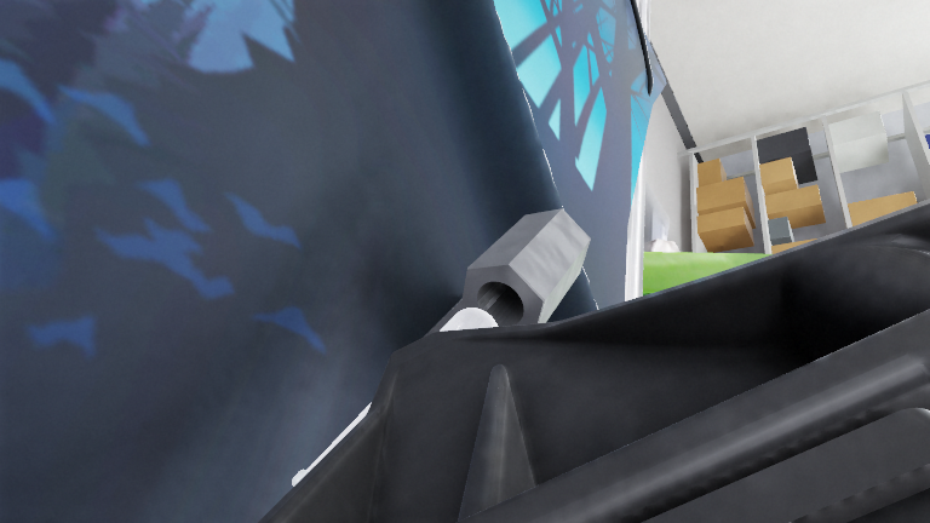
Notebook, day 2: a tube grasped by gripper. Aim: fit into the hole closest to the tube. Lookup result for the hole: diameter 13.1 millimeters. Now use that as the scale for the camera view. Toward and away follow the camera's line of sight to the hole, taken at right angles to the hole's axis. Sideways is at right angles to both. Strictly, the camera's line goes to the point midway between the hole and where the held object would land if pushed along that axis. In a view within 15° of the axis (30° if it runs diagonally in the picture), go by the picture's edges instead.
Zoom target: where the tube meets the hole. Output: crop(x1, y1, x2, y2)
crop(440, 240, 570, 370)
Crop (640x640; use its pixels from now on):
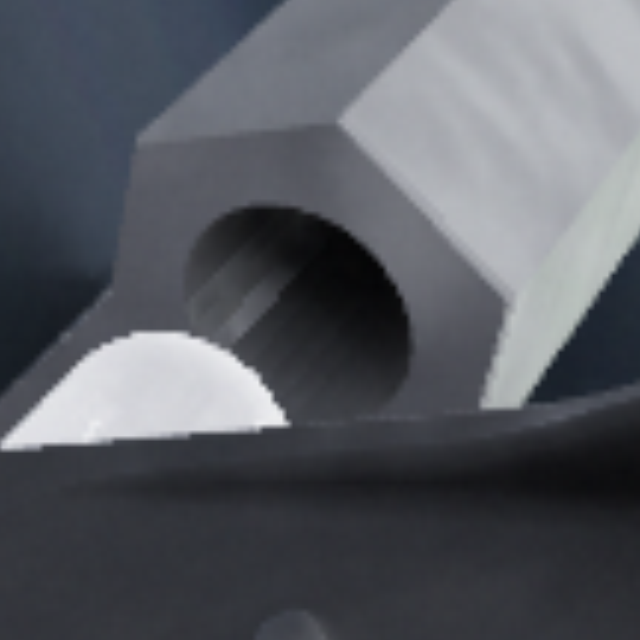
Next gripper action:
Swing the tube's rear end 15° to the near side, pivoting on its leading end. Move the tube 1.1 mm to the far side. Then push it straight in.
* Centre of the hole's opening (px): (295, 316)
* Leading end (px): (232, 387)
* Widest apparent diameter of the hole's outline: 253 px
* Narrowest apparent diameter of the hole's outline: 191 px
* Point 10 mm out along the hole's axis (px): (209, 416)
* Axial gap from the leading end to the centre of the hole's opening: 8.5 mm
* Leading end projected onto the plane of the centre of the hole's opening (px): (304, 303)
